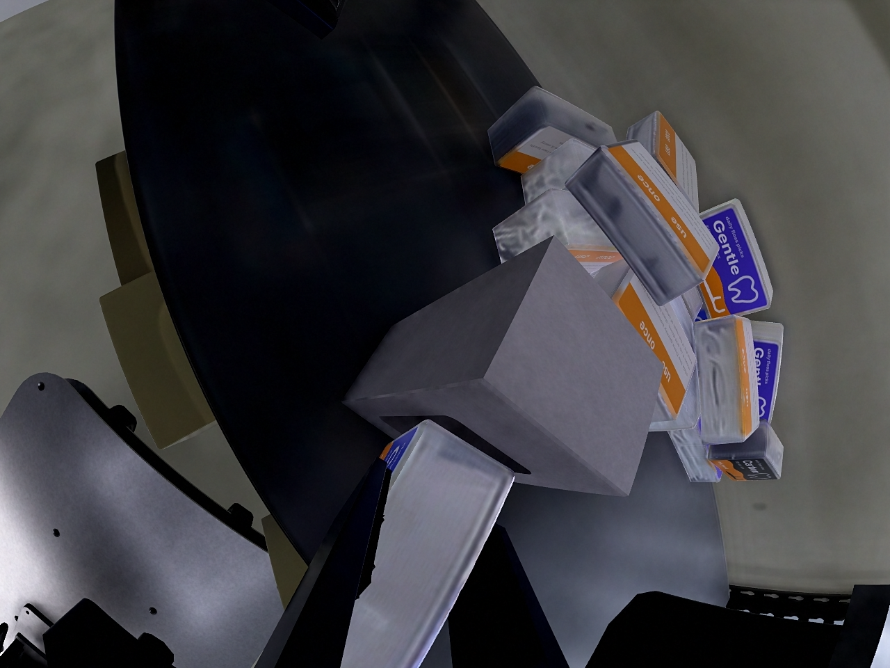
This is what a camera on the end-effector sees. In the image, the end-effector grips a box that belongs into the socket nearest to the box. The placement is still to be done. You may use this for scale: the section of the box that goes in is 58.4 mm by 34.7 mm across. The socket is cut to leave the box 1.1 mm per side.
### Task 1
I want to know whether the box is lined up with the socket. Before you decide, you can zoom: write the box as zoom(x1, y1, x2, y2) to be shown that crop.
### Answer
zoom(330, 298, 700, 668)
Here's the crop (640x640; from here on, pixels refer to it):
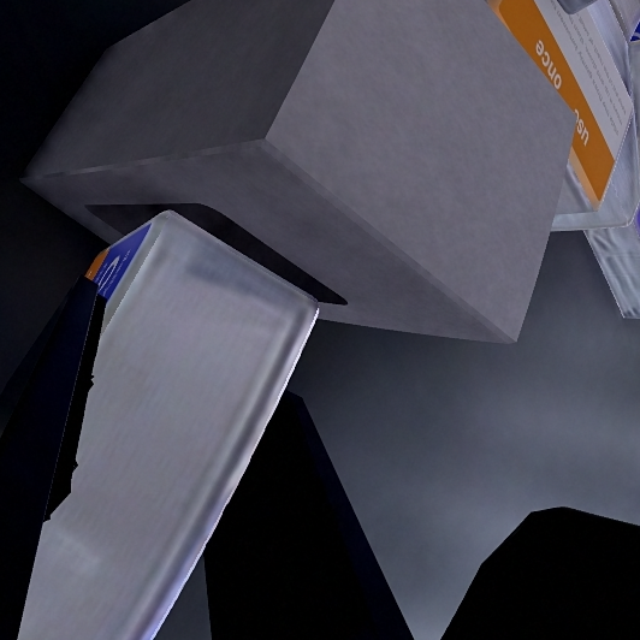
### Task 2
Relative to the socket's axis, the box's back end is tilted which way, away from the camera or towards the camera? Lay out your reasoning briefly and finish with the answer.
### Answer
If it were straight, the box would be seen about 79° from end-on
It's seen about 75° from end-on
Its back end leans 79 - 75 = 4° towards the camera, so its leading end points away from the camera
=> towards
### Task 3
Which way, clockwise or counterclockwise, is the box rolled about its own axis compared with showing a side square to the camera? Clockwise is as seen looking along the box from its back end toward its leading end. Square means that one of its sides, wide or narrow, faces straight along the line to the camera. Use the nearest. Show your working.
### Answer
Across its leading end, its midline runs from (132, 227) to (262, 304)
Square to the camera, that would run from (130, 231) to (268, 302)
So it's rolled about 14° clockwise
=> clockwise
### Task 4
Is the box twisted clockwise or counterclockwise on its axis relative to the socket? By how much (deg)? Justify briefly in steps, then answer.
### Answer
Across its leading end, its midline runs from (132, 227) to (262, 304)
Matched to the socket, that would run from (139, 225) to (252, 305)
So it's rolled about 14° counterclockwise
=> counterclockwise, 14°
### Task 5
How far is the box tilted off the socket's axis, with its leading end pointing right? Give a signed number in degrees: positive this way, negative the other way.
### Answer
-1
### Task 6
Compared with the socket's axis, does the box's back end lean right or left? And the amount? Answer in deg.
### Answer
right, 1°
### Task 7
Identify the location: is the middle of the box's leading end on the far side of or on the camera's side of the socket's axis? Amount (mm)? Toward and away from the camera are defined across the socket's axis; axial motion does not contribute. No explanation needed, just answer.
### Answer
far side, 2.7 mm
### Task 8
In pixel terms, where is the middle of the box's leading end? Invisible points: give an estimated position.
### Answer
(198, 267)
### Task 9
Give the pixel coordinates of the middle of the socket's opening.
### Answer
(199, 252)
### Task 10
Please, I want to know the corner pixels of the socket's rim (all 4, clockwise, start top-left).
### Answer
(79, 204), (208, 202), (355, 306), (194, 282)
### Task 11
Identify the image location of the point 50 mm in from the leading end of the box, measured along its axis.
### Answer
(83, 477)
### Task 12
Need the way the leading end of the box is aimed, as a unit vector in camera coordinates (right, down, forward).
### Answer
[0.45, -0.74, 0.50]
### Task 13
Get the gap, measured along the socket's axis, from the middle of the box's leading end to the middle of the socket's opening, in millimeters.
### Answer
2.6 mm
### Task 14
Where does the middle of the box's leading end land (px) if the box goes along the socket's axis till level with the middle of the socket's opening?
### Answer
(204, 257)
